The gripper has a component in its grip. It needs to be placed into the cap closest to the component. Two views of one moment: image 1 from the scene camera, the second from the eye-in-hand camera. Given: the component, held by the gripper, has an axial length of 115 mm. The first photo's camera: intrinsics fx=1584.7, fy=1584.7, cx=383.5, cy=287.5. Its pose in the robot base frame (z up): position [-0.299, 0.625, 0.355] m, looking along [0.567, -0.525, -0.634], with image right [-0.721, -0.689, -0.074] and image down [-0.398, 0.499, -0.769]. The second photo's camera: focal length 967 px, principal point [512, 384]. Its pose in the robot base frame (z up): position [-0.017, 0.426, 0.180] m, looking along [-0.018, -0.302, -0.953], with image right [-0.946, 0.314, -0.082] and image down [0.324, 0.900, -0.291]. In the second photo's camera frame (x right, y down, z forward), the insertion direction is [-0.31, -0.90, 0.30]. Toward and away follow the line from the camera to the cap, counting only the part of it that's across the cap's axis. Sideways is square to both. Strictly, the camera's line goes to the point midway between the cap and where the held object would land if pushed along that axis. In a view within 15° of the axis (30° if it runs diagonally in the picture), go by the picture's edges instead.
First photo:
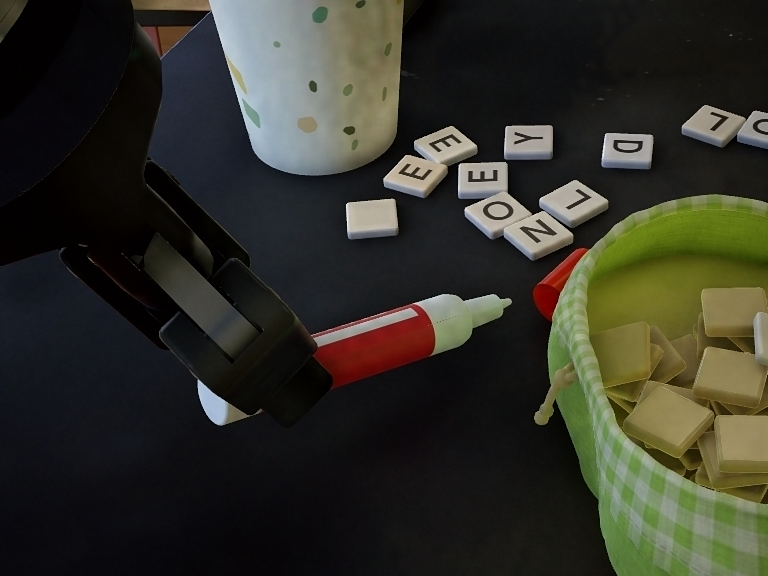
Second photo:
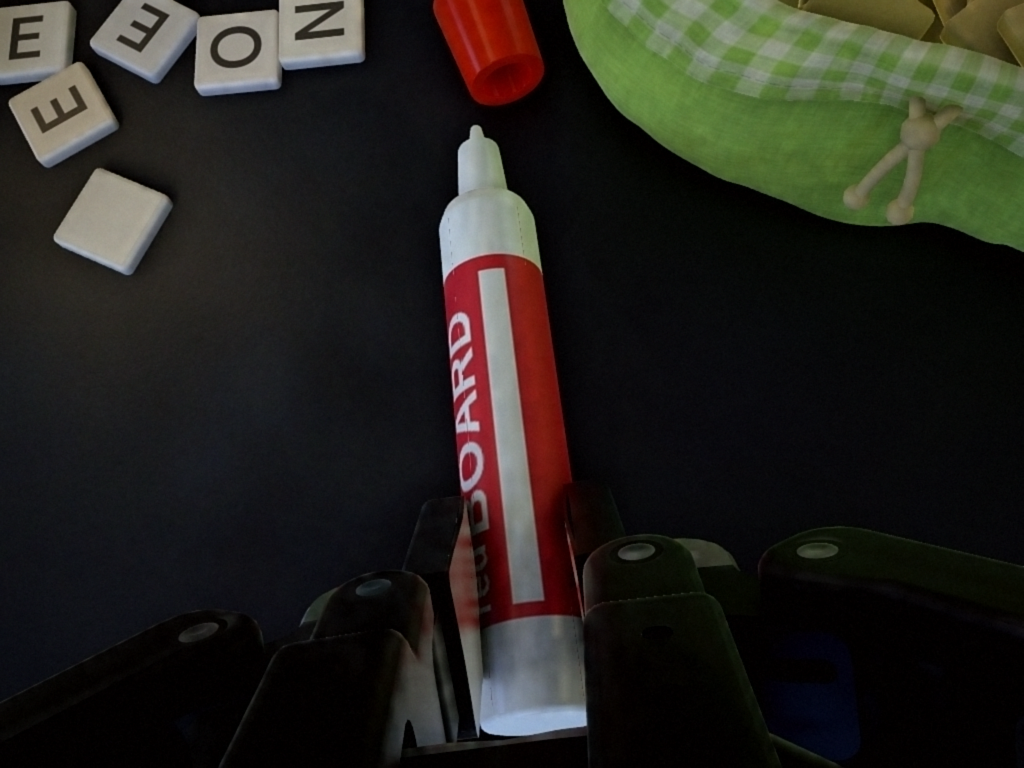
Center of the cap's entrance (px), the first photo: [551, 304]
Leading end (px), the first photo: [510, 301]
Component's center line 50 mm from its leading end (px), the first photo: [388, 340]
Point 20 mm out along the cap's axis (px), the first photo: [512, 335]
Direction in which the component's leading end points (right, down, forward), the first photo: [0.82, -0.24, 0.52]
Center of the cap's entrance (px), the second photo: [507, 80]
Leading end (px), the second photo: [475, 127]
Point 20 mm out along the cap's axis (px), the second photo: [539, 161]
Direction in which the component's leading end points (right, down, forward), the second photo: [-0.10, -0.87, 0.49]
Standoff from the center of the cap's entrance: 1.0 cm
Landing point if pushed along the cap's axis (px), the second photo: [461, 88]
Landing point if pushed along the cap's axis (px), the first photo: [528, 286]

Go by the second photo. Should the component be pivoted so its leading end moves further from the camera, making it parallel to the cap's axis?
No

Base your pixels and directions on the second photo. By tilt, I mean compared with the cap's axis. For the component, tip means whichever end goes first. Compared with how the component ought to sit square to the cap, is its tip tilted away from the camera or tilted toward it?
Away from the camera

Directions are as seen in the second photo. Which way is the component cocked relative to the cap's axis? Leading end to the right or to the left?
Right

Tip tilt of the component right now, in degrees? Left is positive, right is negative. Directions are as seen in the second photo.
-10°

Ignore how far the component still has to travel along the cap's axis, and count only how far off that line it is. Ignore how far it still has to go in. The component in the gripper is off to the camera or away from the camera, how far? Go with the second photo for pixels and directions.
To the camera, 4 mm.

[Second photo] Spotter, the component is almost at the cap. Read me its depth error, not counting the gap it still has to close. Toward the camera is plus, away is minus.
+4 mm
